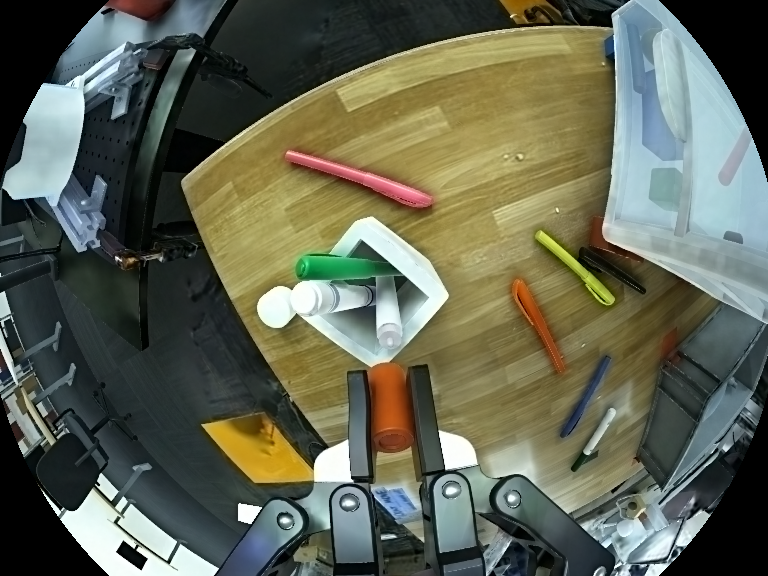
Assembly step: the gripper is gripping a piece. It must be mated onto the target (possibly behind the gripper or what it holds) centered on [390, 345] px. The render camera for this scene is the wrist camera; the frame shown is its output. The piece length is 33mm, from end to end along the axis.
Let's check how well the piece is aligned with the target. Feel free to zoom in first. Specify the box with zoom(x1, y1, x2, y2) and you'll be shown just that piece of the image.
zoom(310, 300, 460, 450)
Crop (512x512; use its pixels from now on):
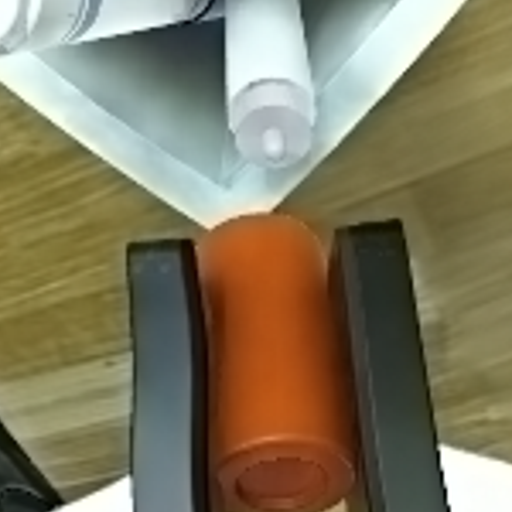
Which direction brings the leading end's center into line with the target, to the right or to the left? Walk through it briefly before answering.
Leading end at (258, 262), target at (274, 155)
Gap along the axis ≈ 31.1 mm
Pushed straight on, it lands at (265, 143)
Its miss has a component of 9.9 px to the left
Scale that way ≈ 6.68 px/mm
Offset = 9.9 / 6.68 = 1.5 mm
Final answer: Right
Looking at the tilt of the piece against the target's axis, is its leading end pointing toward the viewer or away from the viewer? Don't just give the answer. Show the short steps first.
Leading end at (258, 262)
30 mm back along its center line: (279, 461)
If it were straight, that would be at (246, 439)
The difference has a component of 23.7 px away from the viewer
At about 6.99 px/mm, that's 23.7 / 6.99 = 3.4 mm
Its rear end leans asin(3.4 / 30) = 7° that way, so its leading end points toward the viewer
Final answer: Toward
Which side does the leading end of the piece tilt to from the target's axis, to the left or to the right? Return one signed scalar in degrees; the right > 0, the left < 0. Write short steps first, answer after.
Leading end at (258, 262)
30 mm back along its center line: (279, 461)
If it were straight, that would be at (246, 439)
The difference has a component of 34.2 px to the right
At about 10.61 px/mm, that's 34.2 / 10.61 = 3.2 mm
Its rear end leans asin(3.2 / 30) = 6° that way, so its leading end points to the left
Final answer: -6
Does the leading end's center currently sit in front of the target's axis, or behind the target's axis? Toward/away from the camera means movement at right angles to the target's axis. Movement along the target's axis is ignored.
In front
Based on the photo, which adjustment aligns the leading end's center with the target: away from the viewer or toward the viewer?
Away
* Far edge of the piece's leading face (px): (255, 308)
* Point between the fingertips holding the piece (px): (260, 276)
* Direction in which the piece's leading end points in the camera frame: [-0.06, -0.39, 0.92]
